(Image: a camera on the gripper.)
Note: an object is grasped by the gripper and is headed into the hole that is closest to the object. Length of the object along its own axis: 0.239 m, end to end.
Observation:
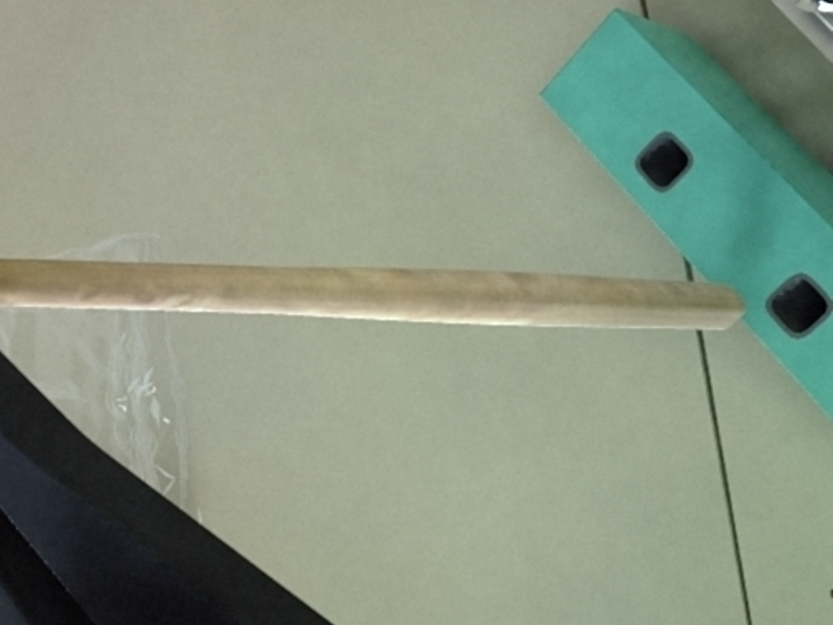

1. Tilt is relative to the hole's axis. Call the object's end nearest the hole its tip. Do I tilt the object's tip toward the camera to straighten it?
No.
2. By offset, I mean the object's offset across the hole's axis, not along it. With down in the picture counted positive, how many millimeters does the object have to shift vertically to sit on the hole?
-0.9 mm
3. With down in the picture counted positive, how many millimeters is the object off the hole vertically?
0.9 mm
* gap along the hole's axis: 5.8 mm
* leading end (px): (725, 306)
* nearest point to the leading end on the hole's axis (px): (788, 305)
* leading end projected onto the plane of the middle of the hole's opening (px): (736, 307)
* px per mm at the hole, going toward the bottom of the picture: 4.6
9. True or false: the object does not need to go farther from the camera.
True
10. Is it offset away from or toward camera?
Away
